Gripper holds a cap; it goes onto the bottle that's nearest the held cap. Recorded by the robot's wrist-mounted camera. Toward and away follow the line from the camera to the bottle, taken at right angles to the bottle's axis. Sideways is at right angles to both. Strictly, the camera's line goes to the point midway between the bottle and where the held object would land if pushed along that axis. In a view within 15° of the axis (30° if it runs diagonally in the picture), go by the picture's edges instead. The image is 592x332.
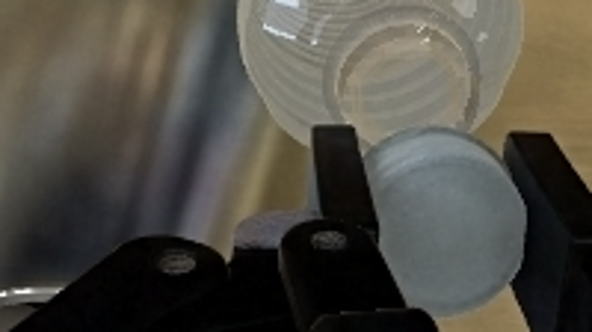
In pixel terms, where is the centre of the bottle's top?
[410, 103]
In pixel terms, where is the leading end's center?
[428, 212]
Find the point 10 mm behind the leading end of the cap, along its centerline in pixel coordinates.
[440, 234]
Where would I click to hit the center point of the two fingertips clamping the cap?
[423, 182]
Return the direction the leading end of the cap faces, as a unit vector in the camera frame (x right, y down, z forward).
[-0.05, -0.25, 0.97]
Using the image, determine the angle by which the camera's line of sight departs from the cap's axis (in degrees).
21
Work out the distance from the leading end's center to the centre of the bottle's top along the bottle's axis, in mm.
28.4
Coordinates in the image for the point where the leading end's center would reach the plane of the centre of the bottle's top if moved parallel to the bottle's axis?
[403, 141]
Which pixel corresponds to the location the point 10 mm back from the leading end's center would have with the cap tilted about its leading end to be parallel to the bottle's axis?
[439, 243]
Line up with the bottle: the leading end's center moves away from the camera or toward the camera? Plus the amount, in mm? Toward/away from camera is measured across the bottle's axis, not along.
6.6 mm toward
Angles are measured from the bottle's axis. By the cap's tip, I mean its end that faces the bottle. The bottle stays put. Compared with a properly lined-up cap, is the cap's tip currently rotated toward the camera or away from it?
The tip is rotated 8° away from the camera.
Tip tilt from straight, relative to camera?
8° away from the camera.
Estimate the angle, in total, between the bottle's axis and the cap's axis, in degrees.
9
